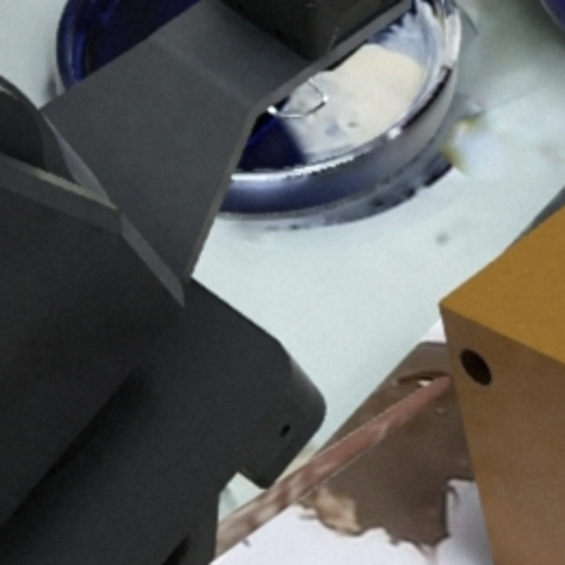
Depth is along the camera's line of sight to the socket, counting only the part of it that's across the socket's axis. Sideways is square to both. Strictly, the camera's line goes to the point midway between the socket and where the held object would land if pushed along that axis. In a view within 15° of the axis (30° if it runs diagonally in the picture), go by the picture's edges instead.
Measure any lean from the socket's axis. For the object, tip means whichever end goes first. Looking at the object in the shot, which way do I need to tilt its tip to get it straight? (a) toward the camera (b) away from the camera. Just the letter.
a
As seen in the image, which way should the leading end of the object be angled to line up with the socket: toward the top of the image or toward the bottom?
top
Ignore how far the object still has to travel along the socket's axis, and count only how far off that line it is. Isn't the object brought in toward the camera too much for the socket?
No
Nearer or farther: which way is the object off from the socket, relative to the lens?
Farther
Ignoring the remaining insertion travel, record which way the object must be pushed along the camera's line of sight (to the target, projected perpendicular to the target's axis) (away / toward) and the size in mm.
Toward, 4.9 mm
